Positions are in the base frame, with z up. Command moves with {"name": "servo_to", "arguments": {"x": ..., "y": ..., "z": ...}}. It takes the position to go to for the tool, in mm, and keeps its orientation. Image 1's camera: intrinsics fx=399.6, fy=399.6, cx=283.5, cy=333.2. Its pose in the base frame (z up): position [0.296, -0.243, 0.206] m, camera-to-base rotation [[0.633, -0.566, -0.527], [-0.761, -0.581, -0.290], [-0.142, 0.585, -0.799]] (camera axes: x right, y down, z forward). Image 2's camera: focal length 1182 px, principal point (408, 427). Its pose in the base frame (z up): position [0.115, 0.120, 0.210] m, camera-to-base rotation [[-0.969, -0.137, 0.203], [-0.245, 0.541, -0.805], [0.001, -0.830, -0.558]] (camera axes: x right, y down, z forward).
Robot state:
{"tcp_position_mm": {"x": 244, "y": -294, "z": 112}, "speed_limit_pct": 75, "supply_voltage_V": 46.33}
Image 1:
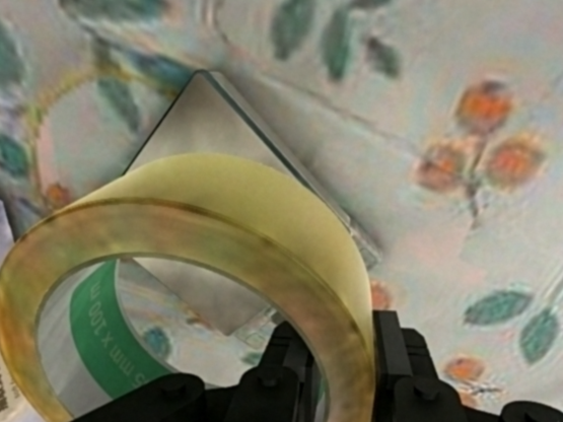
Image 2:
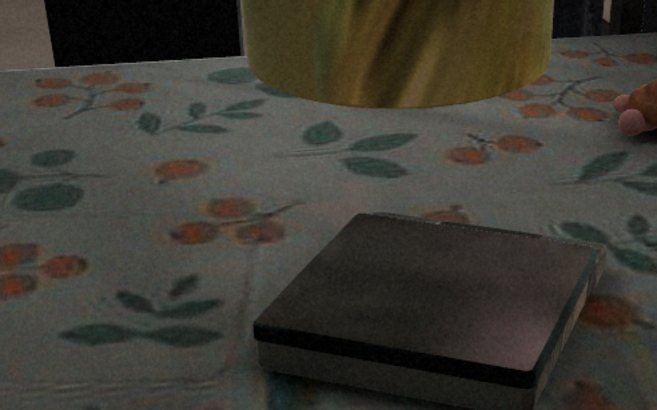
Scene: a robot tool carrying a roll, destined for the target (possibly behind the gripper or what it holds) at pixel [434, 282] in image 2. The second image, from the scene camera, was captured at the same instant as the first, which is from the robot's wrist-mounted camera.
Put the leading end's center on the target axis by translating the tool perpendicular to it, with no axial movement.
{"name": "servo_to", "arguments": {"x": 227, "y": -277, "z": 112}}
